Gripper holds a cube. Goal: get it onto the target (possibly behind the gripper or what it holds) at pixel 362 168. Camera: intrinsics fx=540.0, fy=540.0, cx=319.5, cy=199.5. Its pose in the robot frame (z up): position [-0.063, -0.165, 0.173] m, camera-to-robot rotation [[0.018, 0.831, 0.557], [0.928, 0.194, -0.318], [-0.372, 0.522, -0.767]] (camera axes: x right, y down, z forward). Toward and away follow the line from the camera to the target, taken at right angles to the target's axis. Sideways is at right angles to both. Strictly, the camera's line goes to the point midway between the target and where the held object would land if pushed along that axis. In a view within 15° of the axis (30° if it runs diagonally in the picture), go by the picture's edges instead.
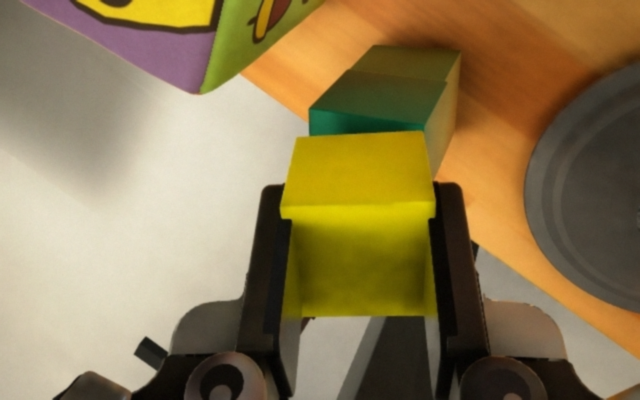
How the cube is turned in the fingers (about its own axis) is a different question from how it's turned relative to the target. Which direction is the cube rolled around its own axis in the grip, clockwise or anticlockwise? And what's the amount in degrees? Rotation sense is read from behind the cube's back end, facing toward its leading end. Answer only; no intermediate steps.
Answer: 1° anticlockwise
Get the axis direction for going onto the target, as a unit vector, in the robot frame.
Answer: [0.00, 0.00, -1.00]
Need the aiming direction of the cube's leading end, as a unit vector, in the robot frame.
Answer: [0.00, -0.30, -0.95]
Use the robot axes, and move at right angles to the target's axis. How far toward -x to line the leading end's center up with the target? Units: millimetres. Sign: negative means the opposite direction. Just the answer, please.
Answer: 0.3
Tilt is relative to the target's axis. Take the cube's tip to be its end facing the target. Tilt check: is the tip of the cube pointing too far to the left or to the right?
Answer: left
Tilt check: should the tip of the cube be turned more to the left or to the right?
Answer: right
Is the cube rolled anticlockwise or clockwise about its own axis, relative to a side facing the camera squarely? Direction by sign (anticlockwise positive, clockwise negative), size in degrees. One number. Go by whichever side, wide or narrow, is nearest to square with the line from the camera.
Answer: 3
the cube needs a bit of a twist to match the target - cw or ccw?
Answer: cw
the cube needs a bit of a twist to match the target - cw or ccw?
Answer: cw
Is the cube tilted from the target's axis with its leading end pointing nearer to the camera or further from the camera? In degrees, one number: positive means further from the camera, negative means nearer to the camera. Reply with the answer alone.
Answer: 8
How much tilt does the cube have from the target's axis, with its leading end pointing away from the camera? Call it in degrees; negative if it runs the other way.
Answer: 8
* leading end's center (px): (361, 187)
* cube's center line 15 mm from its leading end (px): (361, 224)
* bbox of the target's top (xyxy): [307, 107, 425, 227]
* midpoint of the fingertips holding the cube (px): (360, 216)
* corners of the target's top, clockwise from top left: (307, 107), (425, 125), (414, 227), (310, 204)
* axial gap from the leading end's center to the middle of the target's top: 8.0 mm
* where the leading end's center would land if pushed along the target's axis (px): (371, 171)
